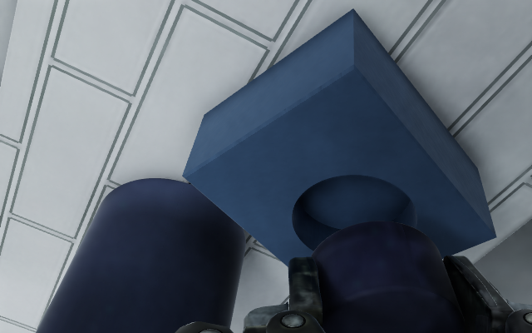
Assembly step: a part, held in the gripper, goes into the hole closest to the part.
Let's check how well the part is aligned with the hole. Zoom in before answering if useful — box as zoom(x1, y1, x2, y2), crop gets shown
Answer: zoom(212, 13, 532, 333)
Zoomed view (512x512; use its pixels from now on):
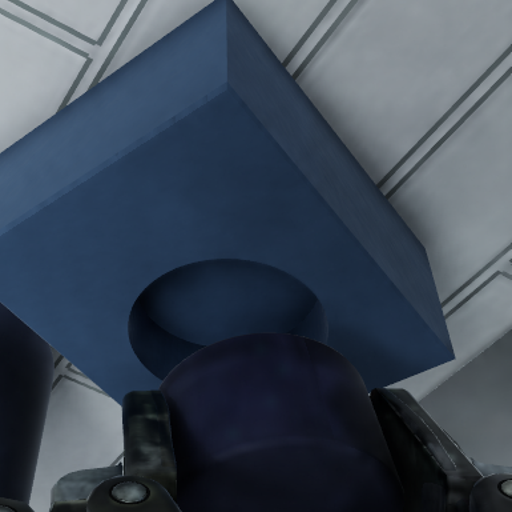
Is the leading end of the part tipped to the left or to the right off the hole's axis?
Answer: left
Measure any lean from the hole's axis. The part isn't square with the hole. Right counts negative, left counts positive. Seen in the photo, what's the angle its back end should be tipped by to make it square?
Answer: 7°
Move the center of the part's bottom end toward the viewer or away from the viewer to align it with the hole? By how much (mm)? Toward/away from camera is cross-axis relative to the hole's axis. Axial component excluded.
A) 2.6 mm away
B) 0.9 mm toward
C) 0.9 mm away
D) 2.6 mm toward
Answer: C
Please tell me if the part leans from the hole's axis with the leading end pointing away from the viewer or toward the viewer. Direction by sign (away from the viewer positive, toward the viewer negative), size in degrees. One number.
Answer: 5
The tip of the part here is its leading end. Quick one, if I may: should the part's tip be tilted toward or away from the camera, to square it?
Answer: Toward
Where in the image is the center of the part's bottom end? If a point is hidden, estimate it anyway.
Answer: [257, 412]
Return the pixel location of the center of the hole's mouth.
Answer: [226, 333]
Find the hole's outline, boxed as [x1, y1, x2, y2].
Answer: [127, 259, 328, 398]
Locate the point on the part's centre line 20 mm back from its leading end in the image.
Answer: [274, 493]
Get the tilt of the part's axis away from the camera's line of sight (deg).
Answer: 46°
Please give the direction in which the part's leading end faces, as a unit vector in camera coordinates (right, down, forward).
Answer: [0.01, -0.56, 0.83]
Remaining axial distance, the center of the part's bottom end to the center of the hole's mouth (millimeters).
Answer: 22.5 mm
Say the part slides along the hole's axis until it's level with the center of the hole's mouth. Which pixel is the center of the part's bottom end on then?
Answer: [254, 330]
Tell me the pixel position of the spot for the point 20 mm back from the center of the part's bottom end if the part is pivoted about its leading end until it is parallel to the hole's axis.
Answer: [260, 500]
